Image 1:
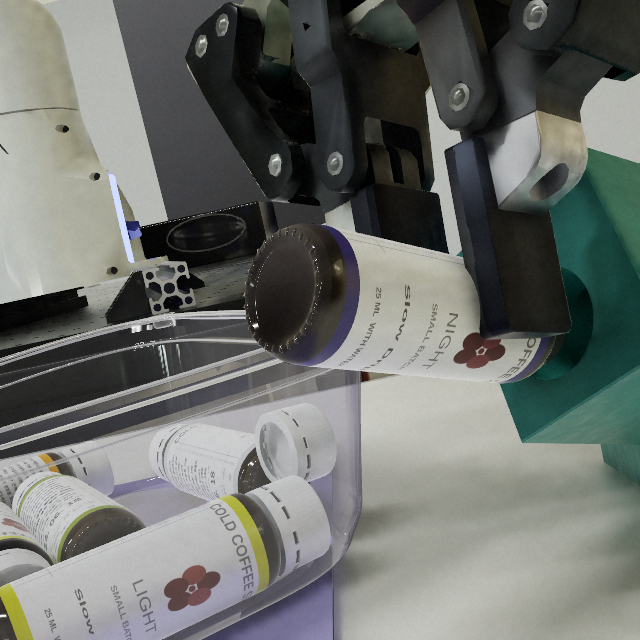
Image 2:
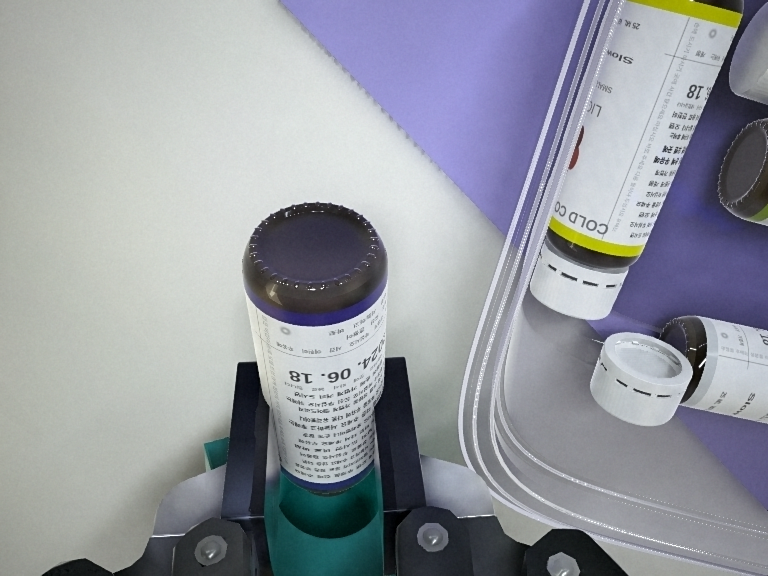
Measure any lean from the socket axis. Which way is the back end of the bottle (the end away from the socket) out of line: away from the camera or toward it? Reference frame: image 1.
Toward it
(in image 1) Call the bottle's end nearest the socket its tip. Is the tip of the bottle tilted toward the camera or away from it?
away
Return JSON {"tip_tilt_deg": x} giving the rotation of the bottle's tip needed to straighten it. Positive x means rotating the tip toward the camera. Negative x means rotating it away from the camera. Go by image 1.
{"tip_tilt_deg": 7}
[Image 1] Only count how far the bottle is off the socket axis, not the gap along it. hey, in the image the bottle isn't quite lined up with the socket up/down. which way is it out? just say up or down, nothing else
down
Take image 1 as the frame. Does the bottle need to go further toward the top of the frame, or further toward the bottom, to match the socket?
Further toward the top
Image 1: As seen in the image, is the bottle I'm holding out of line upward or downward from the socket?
downward
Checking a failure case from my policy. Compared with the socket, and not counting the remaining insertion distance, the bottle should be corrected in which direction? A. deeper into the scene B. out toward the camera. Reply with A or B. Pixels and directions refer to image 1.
A
